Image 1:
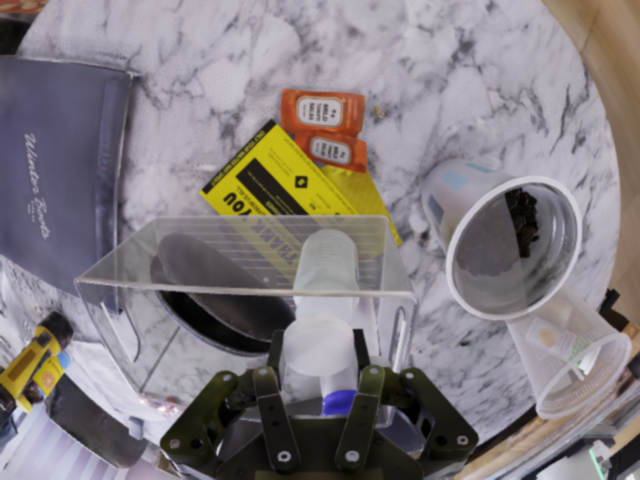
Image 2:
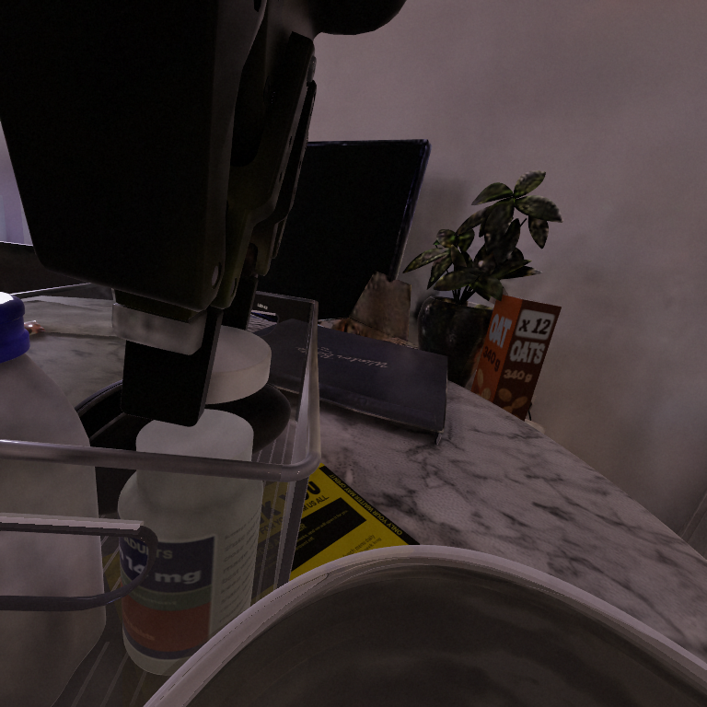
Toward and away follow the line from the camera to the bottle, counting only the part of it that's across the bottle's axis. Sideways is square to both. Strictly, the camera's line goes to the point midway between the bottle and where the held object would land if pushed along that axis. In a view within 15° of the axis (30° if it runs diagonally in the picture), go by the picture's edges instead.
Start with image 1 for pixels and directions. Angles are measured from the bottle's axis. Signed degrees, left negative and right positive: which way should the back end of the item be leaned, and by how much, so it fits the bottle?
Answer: -5°
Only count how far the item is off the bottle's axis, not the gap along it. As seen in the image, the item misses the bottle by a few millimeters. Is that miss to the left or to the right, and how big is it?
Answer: To the left, 1.9 mm
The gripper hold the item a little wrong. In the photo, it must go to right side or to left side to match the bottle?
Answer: Right side
